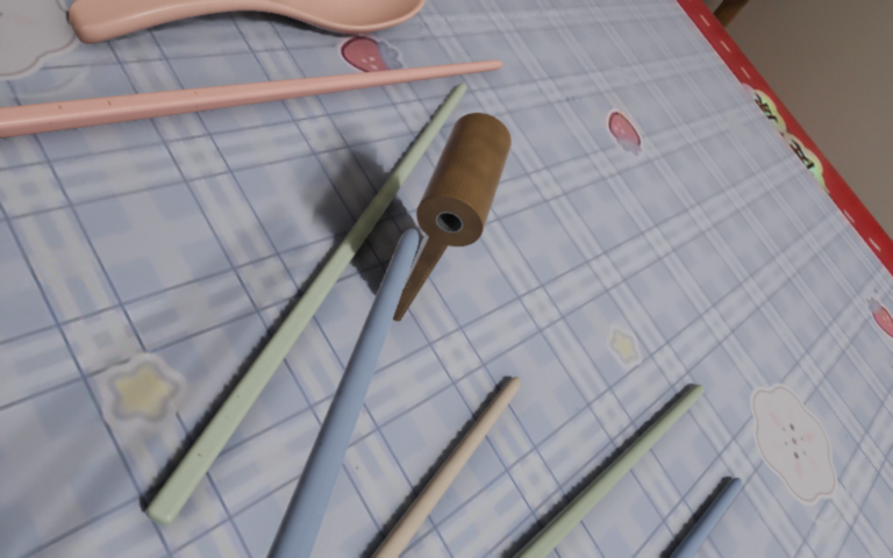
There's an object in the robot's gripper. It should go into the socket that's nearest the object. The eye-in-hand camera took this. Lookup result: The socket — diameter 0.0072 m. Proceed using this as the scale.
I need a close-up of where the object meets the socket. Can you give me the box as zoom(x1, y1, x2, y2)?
zoom(350, 160, 490, 300)
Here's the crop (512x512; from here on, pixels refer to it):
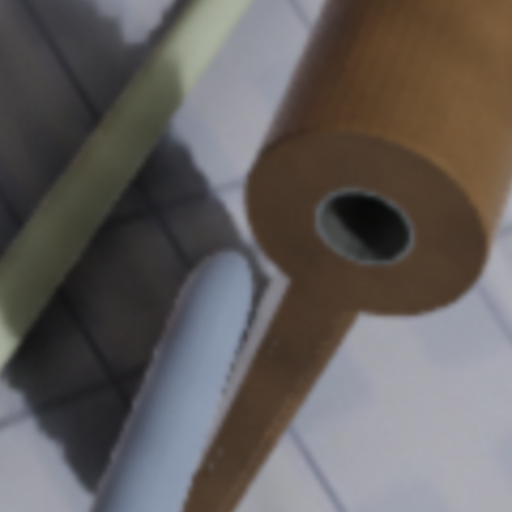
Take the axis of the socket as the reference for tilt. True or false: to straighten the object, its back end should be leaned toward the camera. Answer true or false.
false
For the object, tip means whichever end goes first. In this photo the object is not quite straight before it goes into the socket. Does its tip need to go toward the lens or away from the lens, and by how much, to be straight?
Toward the lens, 13.5°
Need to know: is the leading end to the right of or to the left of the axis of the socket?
Left
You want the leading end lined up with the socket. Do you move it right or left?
Right
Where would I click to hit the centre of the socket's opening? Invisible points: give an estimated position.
(364, 227)
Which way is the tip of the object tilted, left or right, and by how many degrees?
Left, 1.9 degrees
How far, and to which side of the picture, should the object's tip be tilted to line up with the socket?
1.9° to the right
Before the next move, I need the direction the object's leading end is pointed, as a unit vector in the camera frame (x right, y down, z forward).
[0.16, -0.60, 0.78]
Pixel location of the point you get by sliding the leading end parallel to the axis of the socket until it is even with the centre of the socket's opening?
(264, 183)
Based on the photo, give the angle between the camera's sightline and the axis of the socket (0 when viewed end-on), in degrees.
46.8
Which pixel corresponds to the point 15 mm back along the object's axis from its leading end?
(187, 374)
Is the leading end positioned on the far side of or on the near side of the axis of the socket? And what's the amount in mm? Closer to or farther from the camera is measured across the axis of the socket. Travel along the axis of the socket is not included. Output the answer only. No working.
0.3 mm to the near side
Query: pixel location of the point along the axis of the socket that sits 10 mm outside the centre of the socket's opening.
(329, 319)
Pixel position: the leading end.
(232, 258)
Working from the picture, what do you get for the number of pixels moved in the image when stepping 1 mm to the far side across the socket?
8.8
